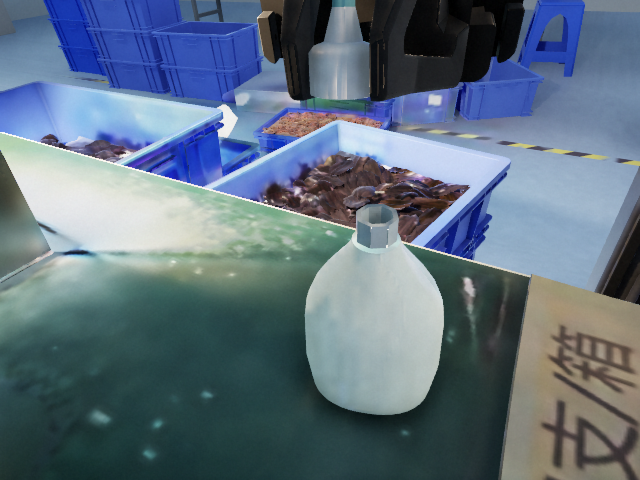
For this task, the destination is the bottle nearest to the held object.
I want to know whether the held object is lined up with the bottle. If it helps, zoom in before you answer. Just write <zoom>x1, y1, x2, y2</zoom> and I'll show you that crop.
<zoom>160, 0, 510, 350</zoom>
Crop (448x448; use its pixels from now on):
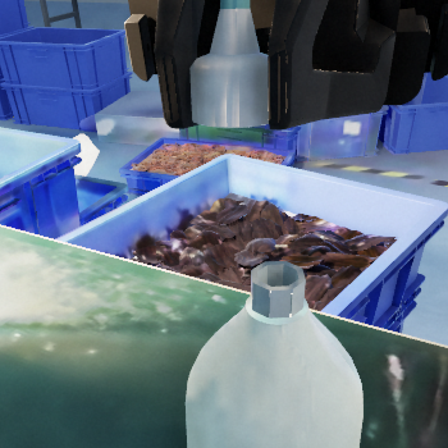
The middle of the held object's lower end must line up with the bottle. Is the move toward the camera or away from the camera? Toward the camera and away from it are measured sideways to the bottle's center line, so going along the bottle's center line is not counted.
Toward
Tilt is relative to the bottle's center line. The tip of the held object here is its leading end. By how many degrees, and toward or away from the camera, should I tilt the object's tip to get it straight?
8 degrees, away from the camera.
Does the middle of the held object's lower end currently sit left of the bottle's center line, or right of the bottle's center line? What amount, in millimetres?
Left, 9.3 mm
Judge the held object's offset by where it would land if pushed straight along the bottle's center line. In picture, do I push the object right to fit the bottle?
Yes
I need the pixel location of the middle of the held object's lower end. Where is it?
(234, 120)
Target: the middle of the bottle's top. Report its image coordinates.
(277, 275)
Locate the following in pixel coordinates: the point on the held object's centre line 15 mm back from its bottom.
(235, 31)
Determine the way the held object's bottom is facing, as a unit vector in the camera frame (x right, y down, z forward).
[0.02, 0.87, 0.49]
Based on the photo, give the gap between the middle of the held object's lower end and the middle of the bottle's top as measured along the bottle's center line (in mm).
33.6 mm
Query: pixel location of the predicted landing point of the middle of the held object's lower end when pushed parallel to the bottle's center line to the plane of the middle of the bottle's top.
(236, 270)
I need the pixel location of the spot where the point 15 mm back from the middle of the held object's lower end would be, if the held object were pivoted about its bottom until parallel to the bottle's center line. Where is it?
(232, 32)
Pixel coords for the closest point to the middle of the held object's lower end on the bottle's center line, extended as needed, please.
(284, 122)
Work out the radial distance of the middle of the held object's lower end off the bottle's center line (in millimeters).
9.5 mm
